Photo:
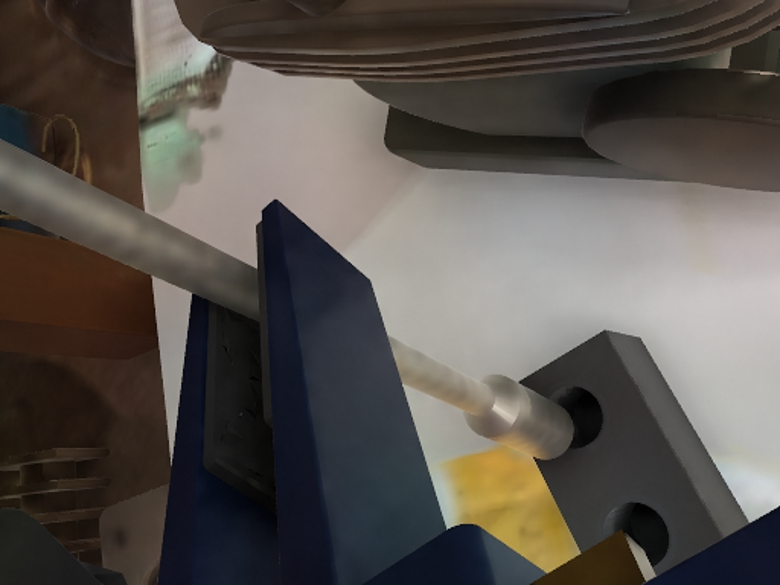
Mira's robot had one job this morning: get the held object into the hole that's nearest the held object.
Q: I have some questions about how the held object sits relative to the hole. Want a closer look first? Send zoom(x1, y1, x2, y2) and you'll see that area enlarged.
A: zoom(430, 320, 620, 510)
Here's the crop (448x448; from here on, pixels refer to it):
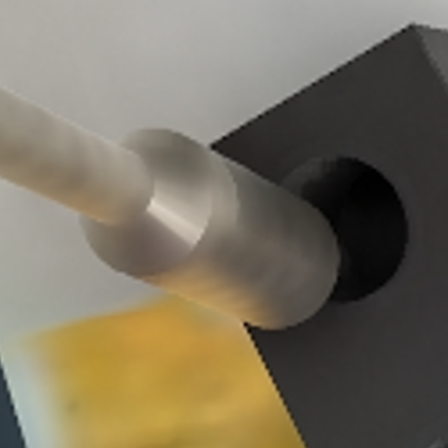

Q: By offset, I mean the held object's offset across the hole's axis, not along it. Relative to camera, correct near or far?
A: Near

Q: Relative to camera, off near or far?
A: Far
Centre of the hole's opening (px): [335, 229]
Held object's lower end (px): [276, 261]
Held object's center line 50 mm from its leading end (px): [81, 175]
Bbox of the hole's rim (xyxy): [266, 155, 407, 303]
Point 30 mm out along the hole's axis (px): [240, 233]
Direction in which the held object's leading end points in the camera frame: [0.56, 0.31, 0.77]
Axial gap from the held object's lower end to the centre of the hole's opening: 4.0 mm
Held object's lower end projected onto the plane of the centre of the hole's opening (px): [288, 260]
